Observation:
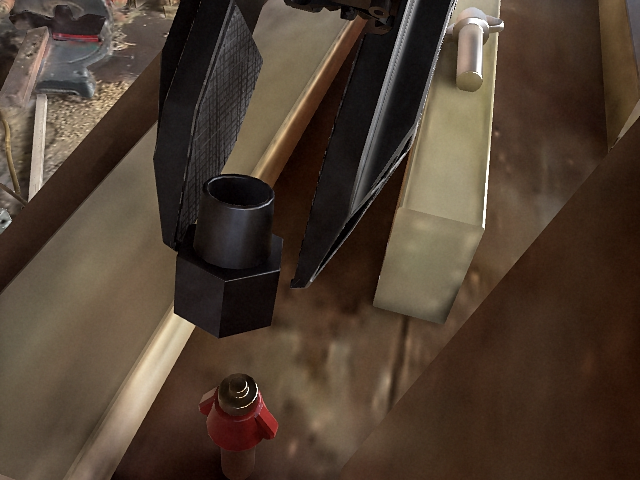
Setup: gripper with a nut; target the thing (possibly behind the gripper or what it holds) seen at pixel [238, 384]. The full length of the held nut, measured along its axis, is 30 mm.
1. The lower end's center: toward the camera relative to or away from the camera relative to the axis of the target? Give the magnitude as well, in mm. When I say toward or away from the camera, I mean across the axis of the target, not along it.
Away, 2.9 mm
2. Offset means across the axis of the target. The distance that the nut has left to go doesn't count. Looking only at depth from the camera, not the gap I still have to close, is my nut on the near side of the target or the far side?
It's on the far side.
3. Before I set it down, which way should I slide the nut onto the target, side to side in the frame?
Right
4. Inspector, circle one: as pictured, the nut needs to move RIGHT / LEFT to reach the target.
Right
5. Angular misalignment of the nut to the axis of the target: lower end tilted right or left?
Left
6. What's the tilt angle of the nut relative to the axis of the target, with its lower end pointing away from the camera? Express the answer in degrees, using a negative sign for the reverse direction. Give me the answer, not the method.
-13
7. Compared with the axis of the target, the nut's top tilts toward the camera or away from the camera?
Away
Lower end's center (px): [226, 302]
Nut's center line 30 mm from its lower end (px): [239, 189]
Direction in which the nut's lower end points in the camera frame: [-0.18, 0.83, 0.53]
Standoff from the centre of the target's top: 31.8 mm
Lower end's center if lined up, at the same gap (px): [238, 312]
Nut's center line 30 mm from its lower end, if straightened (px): [224, 207]
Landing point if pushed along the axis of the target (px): [227, 375]
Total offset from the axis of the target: 4.0 mm
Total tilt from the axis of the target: 14°
